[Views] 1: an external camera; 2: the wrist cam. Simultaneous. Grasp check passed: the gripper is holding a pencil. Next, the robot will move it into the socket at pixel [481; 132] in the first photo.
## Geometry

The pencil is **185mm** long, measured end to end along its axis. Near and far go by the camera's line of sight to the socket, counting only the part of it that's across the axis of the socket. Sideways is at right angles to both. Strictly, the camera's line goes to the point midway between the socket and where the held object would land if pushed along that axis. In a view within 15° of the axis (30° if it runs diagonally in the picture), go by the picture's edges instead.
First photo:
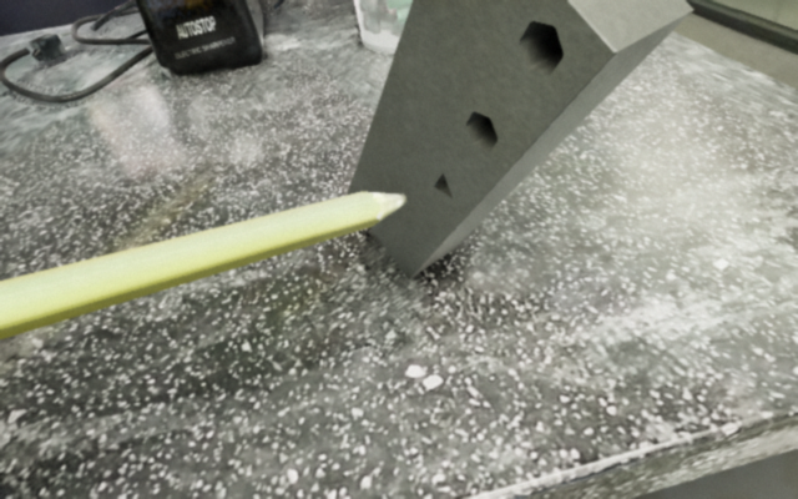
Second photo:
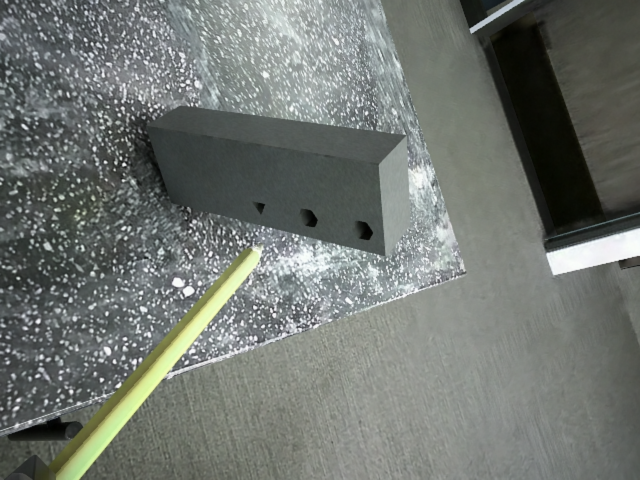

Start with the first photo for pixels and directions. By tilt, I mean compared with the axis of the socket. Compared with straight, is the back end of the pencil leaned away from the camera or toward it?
Toward the camera

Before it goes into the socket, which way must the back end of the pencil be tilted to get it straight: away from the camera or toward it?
The back end must be tilted 10° away from the camera.

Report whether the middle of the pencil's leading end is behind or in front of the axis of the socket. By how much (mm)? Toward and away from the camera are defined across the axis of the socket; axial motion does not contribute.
9 mm behind

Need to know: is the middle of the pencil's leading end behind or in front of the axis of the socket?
behind

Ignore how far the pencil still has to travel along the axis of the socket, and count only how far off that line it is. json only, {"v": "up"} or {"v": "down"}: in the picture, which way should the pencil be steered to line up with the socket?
{"v": "up"}

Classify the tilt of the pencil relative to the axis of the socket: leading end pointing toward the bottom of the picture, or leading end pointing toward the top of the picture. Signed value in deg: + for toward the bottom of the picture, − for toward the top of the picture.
12

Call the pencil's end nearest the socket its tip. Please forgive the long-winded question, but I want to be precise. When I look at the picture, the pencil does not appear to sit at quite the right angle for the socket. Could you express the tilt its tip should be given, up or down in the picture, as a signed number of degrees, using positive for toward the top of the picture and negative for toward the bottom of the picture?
+12°
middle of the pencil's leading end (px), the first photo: (404, 198)
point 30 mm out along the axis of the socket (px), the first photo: (384, 185)
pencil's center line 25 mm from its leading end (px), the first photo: (314, 223)
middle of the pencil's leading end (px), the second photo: (261, 244)
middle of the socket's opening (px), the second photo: (308, 218)
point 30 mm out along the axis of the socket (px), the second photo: (269, 256)
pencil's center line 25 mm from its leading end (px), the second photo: (235, 274)
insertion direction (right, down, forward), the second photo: [0.51, -0.55, 0.66]
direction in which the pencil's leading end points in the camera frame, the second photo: [0.32, -0.46, 0.83]
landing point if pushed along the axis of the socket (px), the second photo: (289, 217)
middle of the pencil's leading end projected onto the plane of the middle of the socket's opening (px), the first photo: (469, 160)
